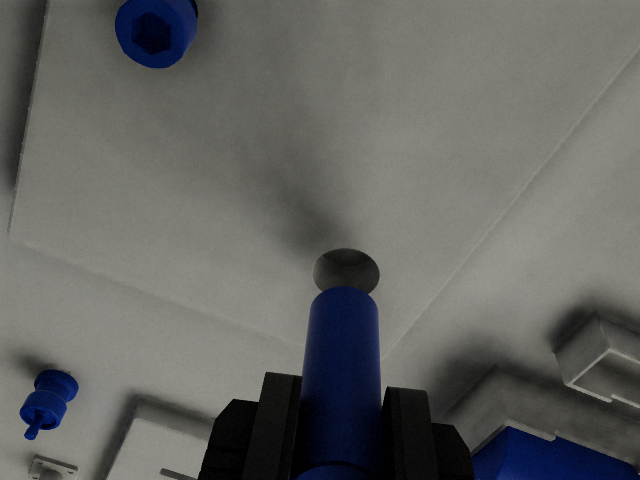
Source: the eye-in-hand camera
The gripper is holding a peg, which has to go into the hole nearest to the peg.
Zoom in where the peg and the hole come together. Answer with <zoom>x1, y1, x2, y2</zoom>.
<zoom>170, 150, 500, 480</zoom>
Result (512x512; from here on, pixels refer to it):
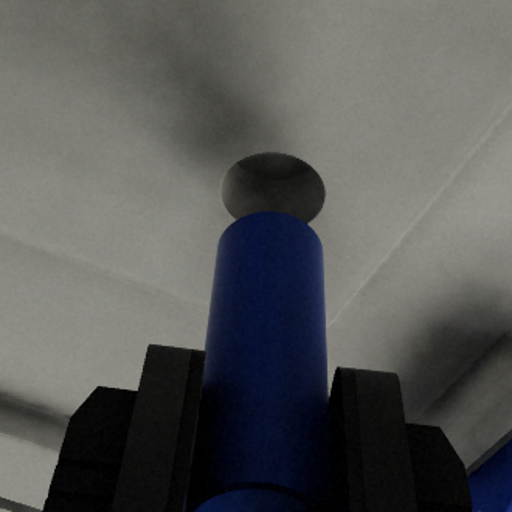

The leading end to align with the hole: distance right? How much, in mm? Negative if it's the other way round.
-0.2

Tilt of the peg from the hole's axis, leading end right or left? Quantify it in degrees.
Left, 1 degree

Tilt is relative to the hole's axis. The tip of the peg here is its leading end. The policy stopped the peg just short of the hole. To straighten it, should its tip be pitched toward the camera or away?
Its tip should be pitched toward the camera.

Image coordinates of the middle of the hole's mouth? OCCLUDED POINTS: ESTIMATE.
(272, 194)

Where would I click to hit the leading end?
(270, 253)

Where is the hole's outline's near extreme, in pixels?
(275, 153)

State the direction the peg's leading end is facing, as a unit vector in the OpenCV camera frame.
[0.06, -0.51, 0.86]

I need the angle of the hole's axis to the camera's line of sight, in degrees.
40 degrees

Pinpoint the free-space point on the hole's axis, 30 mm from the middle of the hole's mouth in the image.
(263, 336)

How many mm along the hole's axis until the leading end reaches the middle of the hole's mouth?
13.5 mm

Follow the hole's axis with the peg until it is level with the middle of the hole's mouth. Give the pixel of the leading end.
(273, 195)

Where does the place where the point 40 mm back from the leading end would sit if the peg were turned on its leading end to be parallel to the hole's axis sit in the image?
(255, 491)
